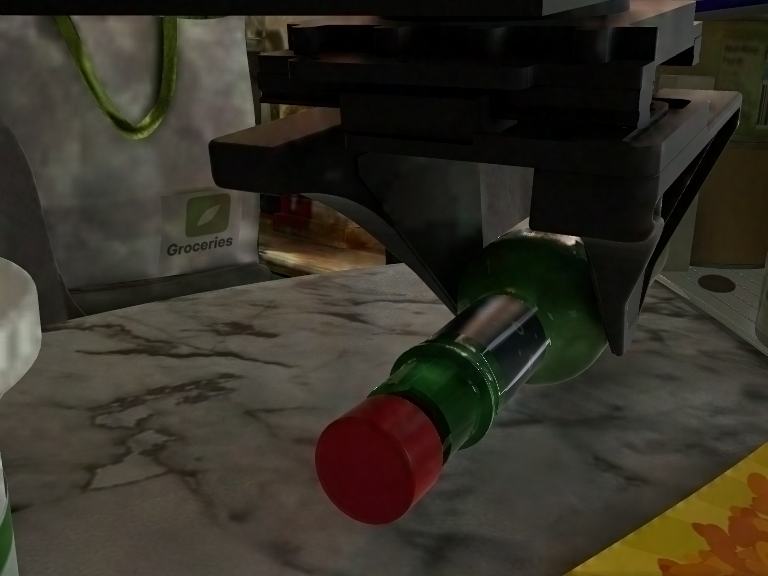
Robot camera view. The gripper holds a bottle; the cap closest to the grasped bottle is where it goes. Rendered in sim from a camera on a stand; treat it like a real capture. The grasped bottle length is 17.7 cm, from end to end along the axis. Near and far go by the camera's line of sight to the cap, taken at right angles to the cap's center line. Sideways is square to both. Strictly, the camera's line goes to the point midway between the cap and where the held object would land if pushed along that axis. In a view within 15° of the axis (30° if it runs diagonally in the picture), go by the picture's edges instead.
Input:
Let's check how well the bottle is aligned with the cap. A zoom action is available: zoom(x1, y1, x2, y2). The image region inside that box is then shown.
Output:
zoom(270, 310, 520, 560)
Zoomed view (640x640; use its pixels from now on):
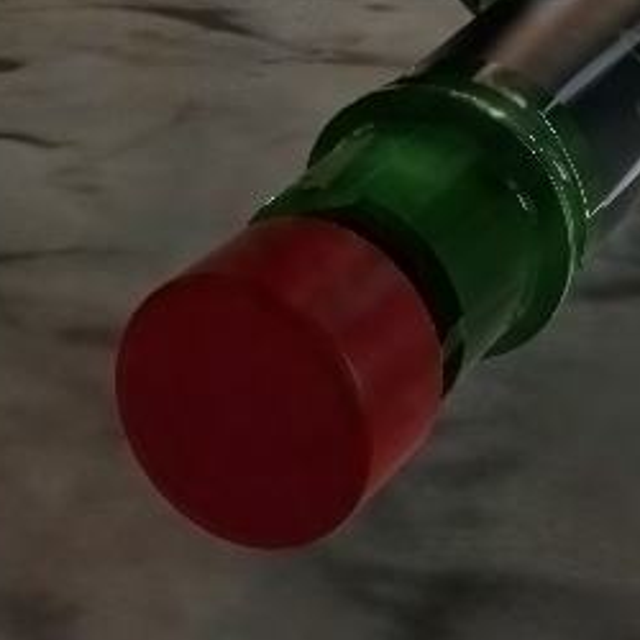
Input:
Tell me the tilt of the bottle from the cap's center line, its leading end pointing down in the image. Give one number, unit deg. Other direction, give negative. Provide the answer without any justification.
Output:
2
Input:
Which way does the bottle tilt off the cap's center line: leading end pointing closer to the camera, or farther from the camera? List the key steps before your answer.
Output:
Leading end at (345,308)
50 mm back along its center line: (566,98)
If it were straight, that would be at (559,130)
The difference has a component of 25.8 px closer to the camera
At about 8.37 px/mm, that's 25.8 / 8.37 = 3.1 mm
Its tail end leans asin(3.1 / 50) = 4° that way, so its leading end points farther from the camera
Answer: Farther
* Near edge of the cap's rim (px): (402,275)
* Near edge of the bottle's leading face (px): (425,241)
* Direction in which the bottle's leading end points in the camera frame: [-0.49, 0.29, -0.82]
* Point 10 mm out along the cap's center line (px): (369,302)
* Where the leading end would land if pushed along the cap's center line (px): (324,326)
